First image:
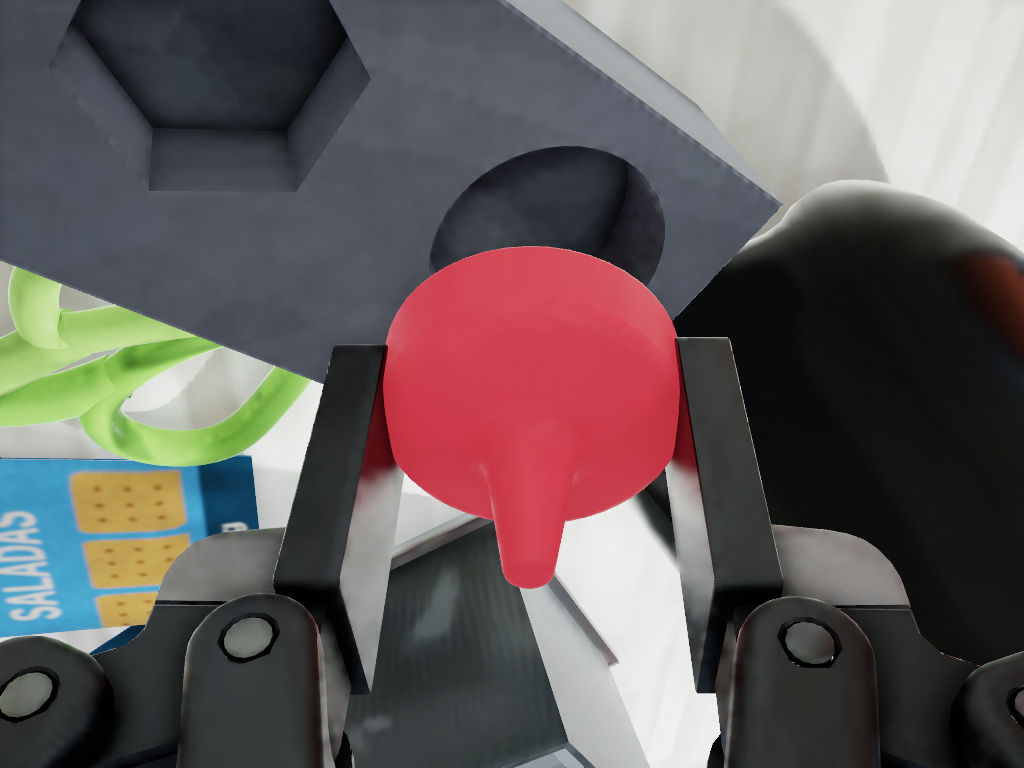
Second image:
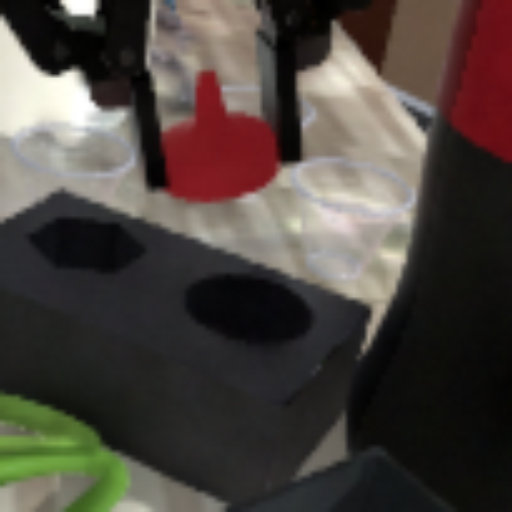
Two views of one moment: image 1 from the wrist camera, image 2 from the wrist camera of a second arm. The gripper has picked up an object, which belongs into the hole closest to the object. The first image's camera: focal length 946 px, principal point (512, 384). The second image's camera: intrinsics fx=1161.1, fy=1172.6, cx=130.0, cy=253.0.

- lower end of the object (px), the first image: (531, 367)
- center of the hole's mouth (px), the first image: (549, 257)
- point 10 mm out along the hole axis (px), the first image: (565, 290)
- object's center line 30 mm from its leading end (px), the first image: (529, 546)
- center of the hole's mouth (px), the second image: (248, 307)
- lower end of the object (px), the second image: (217, 172)
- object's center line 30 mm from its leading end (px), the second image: (207, 84)
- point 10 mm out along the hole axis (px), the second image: (253, 280)
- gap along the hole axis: 41.8 mm
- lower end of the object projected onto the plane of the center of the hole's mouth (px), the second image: (198, 286)
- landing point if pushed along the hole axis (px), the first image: (467, 206)
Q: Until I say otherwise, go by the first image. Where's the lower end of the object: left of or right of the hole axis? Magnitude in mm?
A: left, 9.2 mm
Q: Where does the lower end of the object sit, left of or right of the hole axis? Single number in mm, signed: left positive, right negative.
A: 9.2
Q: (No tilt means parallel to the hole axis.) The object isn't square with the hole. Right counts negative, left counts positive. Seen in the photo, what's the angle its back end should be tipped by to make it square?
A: -15°
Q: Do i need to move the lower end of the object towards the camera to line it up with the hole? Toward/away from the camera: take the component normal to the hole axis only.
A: no
